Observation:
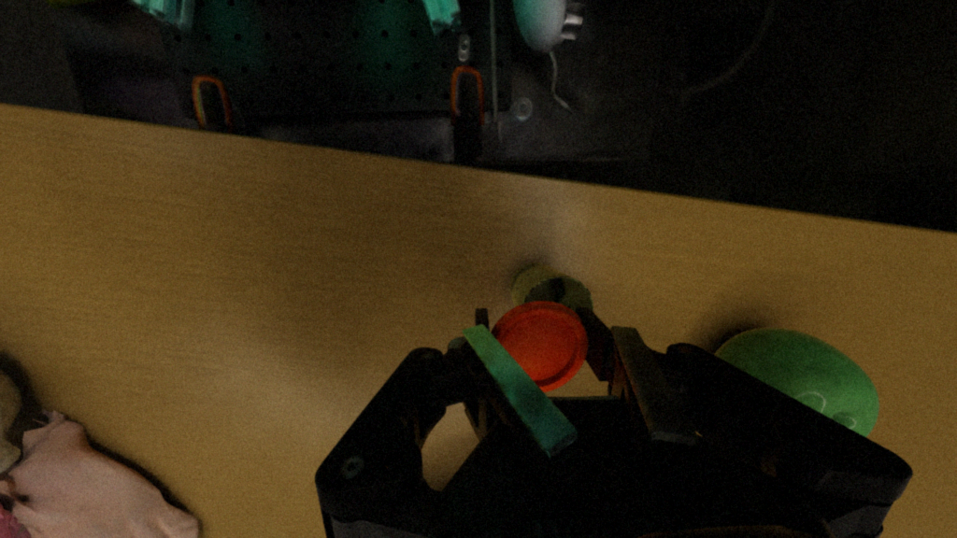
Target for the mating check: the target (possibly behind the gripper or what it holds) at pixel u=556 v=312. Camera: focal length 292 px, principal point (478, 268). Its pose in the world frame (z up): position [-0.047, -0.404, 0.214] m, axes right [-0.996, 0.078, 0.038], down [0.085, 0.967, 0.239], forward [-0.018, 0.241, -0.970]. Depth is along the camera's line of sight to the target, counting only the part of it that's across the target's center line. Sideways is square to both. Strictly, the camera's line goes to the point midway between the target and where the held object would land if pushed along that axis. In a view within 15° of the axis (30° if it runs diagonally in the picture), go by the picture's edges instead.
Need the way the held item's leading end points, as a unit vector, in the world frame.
[0.00, -0.07, -1.00]
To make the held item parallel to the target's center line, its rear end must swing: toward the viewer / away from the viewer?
toward
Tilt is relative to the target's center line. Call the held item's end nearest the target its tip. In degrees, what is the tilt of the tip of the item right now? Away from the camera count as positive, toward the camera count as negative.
-3.8°
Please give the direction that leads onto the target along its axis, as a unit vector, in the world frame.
[0.00, 0.00, -1.00]
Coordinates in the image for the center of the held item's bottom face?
(536, 345)
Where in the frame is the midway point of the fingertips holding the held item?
(530, 321)
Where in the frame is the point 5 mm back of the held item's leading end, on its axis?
(538, 350)
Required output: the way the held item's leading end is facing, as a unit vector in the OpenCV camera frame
[-0.05, -0.31, 0.95]
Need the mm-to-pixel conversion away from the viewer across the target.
1.5
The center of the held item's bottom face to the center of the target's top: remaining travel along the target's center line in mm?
24.7 mm
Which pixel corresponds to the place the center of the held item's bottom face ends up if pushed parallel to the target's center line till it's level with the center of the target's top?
(527, 325)
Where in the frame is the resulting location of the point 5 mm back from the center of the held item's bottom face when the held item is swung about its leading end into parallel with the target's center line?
(538, 350)
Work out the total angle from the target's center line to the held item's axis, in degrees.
4.2 degrees
